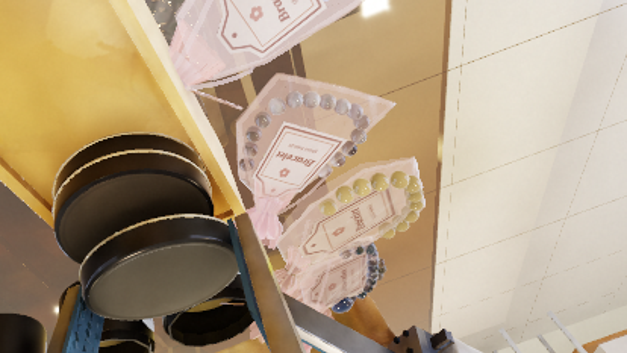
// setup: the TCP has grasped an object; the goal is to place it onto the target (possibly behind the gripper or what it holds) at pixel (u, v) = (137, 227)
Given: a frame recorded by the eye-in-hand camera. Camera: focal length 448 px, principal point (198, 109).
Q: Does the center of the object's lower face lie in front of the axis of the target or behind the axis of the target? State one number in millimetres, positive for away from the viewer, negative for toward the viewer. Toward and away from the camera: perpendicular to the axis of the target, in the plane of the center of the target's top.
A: 16

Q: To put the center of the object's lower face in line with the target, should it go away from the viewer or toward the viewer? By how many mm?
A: Toward, 16 mm

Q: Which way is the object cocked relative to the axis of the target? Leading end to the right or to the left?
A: Left

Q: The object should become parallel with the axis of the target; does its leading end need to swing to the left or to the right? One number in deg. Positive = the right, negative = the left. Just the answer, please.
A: 3

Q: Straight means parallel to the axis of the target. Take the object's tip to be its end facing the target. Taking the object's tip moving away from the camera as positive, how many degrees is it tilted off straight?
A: -7°

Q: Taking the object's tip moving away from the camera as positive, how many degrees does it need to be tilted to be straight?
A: 7°

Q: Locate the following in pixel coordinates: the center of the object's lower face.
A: (161, 261)

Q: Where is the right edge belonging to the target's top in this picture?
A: (215, 214)

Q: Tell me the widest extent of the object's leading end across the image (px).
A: 163 px

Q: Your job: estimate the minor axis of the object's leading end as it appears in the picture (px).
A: 77 px

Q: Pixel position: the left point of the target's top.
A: (55, 242)

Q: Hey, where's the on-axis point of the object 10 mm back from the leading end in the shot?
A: (166, 283)

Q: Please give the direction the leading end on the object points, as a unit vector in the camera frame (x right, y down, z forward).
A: [-0.26, -0.68, 0.69]

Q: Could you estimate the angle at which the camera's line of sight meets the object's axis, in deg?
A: 63°

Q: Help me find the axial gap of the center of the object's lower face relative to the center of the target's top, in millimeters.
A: 7 mm

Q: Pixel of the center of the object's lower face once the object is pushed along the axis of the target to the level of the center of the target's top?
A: (159, 247)

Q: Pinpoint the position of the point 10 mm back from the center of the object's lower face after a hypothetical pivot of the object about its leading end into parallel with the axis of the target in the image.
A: (164, 282)

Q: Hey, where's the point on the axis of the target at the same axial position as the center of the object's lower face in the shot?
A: (139, 241)
